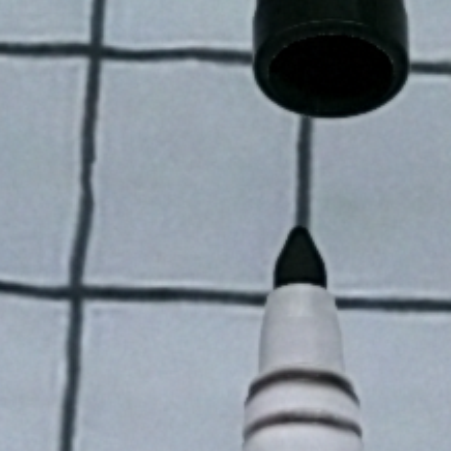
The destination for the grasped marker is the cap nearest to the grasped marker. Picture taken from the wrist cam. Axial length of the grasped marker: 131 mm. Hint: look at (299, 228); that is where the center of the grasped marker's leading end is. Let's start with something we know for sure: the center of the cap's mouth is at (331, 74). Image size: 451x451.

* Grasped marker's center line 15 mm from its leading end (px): (301, 362)
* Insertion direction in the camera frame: [-0.02, -0.95, 0.30]
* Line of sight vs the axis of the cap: 54°
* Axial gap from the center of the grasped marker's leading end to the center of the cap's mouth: 15.7 mm
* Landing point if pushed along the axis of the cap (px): (297, 96)
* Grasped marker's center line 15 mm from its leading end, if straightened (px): (300, 361)

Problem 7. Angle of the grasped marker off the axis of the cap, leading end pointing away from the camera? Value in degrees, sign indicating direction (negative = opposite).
-1

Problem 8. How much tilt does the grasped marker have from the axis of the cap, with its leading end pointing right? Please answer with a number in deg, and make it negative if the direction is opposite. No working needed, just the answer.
0

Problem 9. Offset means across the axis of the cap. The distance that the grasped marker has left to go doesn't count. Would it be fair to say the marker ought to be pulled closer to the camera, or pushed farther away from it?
pulled
